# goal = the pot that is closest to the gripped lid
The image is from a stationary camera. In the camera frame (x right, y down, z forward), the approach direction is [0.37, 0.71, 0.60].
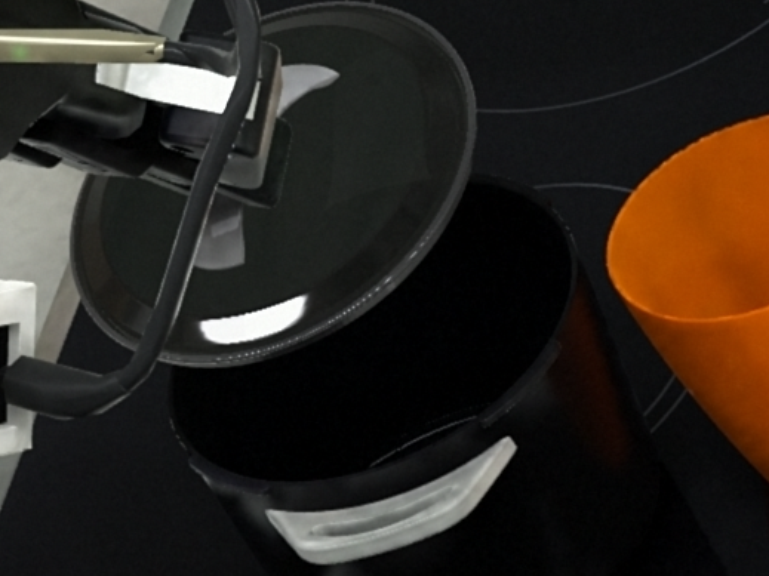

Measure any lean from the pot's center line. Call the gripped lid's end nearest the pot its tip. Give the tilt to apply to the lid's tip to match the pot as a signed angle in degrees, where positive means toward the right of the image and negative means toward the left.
-6°
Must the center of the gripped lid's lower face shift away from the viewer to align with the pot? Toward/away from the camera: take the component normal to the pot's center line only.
yes
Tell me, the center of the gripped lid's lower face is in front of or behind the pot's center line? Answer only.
in front
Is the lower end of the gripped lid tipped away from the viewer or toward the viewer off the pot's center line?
away
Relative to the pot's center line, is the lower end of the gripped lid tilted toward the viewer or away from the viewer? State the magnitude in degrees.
8° away
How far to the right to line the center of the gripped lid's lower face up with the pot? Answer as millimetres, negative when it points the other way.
5
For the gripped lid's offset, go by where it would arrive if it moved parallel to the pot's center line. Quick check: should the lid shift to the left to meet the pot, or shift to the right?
It should shift to the right.
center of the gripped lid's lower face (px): (277, 189)
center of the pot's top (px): (370, 327)
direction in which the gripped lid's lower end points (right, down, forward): [0.42, 0.58, 0.70]
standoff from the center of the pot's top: 55 mm
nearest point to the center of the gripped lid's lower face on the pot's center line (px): (289, 172)
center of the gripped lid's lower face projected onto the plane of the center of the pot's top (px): (358, 344)
